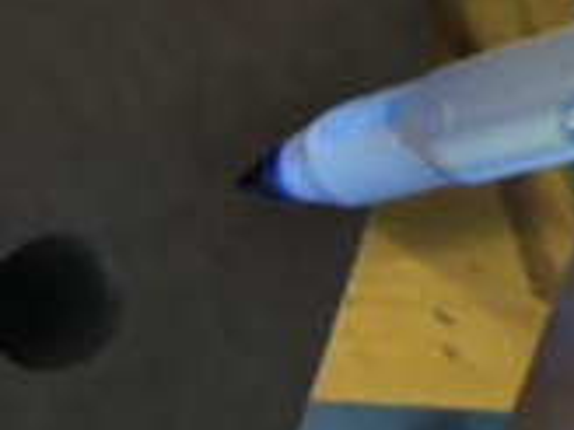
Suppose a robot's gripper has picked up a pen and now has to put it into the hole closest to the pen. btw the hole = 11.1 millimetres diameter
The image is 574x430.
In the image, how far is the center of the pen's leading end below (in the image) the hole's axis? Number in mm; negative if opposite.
-5.8
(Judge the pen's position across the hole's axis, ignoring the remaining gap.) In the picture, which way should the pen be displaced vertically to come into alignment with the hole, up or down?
Down
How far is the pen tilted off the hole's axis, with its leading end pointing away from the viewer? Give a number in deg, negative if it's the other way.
1
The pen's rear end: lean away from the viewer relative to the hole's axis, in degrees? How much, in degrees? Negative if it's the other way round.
-1
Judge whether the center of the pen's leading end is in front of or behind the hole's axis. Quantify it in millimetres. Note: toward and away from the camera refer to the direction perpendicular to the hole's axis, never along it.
Behind, 14.7 mm
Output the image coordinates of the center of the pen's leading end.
(237, 186)
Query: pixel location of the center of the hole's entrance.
(59, 301)
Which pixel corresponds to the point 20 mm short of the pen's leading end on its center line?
(389, 144)
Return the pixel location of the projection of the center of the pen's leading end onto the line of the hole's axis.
(88, 294)
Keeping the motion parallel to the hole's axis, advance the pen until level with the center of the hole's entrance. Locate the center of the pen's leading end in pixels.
(209, 193)
